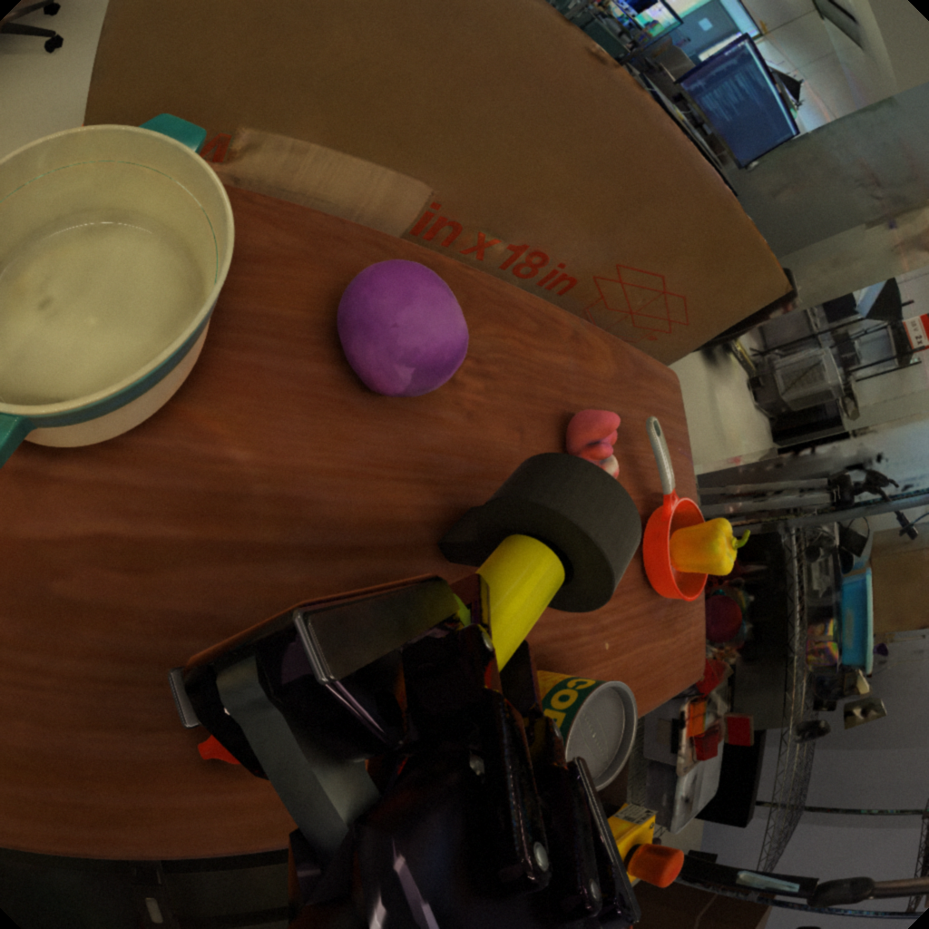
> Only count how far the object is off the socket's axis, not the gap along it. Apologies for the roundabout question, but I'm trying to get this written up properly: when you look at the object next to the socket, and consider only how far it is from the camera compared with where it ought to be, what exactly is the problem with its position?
It's too close to the camera
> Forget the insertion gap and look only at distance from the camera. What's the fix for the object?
Move it away from the camera.
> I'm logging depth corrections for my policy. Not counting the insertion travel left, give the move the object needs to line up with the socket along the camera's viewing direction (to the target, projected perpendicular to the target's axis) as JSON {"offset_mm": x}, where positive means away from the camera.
{"offset_mm": 3.1}
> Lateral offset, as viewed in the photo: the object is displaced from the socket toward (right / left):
Left
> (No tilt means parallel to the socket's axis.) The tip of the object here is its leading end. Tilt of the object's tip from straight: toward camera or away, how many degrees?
Away, 3°
